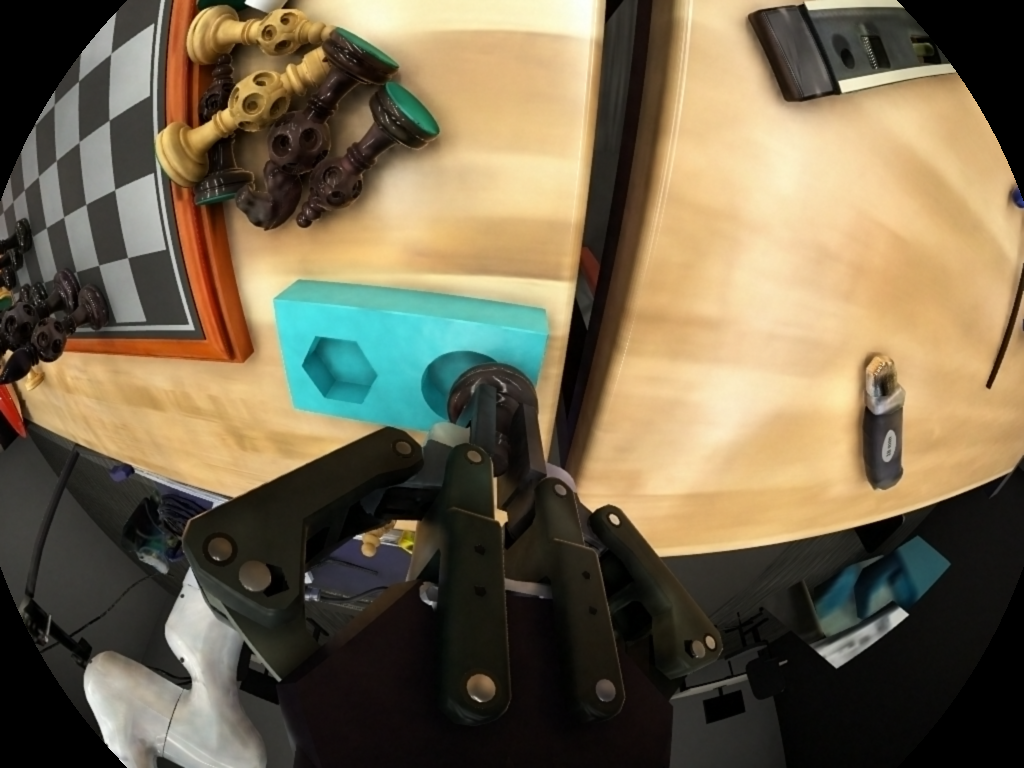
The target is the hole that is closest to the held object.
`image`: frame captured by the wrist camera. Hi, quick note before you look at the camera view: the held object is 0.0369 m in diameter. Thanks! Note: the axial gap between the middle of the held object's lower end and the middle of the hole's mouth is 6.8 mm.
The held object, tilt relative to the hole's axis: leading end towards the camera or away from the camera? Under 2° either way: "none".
Away
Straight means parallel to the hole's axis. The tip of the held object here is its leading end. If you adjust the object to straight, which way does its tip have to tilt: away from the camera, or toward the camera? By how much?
Toward the camera, 3.2 degrees
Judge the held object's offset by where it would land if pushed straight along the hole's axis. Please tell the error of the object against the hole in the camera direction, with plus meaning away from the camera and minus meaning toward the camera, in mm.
-3 mm
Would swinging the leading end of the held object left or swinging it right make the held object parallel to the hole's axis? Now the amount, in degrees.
Right, 2.1°
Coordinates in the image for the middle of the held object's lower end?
[493, 399]
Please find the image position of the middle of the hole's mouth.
[466, 390]
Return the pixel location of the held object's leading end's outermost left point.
[448, 393]
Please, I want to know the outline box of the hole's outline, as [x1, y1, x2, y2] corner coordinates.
[421, 350, 511, 424]
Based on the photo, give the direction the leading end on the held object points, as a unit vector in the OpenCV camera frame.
[-0.03, -0.54, 0.84]
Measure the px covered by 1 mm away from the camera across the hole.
1.9
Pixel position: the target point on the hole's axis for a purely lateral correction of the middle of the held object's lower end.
[464, 400]
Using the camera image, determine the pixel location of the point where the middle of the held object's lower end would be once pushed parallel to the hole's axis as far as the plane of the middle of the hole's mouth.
[493, 389]
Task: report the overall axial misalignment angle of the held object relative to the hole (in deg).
3.8°
